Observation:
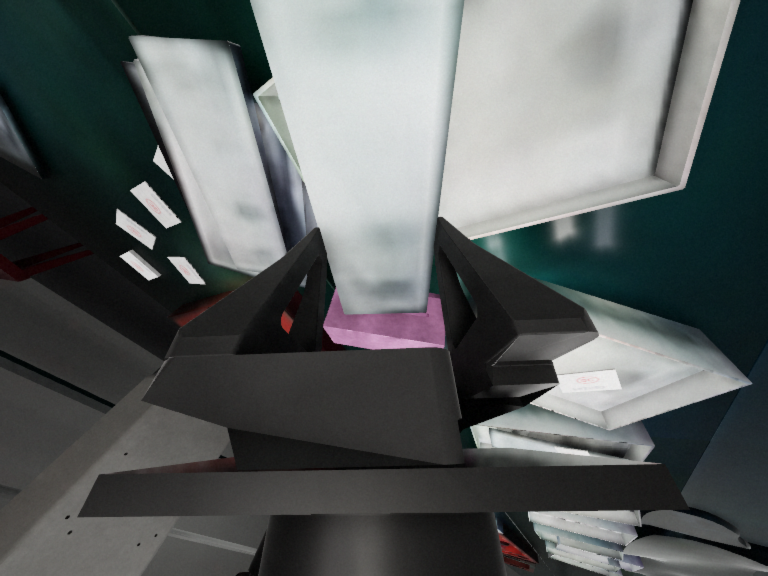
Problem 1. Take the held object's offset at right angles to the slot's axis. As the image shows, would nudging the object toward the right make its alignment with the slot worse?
No
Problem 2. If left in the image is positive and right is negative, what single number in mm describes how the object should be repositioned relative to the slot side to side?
-2.7 mm
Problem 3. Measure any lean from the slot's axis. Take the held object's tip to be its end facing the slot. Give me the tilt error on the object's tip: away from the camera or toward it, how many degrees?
Toward the camera, 13°
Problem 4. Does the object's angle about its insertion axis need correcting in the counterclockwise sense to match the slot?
No.
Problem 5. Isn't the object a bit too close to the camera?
Yes
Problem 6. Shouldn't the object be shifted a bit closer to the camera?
No
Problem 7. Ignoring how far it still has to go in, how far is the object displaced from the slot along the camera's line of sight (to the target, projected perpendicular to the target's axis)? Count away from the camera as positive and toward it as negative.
-5.4 mm
